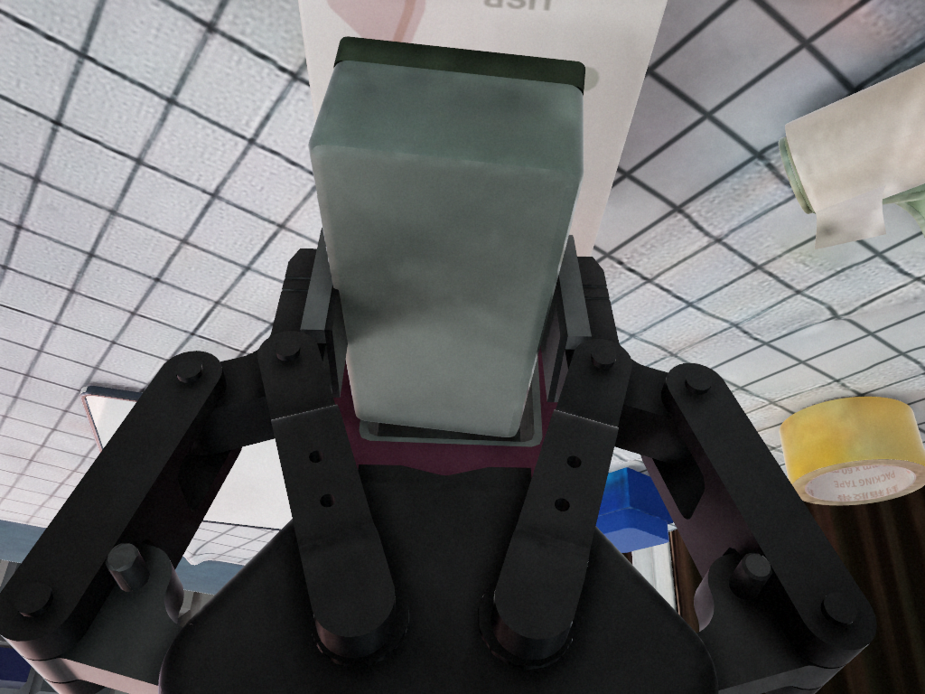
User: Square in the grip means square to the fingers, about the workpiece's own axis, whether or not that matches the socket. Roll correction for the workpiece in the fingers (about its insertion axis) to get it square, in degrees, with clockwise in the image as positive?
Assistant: -6.0°
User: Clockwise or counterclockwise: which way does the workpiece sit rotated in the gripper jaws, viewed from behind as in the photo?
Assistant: Clockwise
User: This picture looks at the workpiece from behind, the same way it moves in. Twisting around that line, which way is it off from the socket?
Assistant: Clockwise.
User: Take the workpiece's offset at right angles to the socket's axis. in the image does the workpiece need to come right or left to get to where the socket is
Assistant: right
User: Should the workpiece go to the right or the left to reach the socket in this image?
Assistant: The right
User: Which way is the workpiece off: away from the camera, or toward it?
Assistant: away
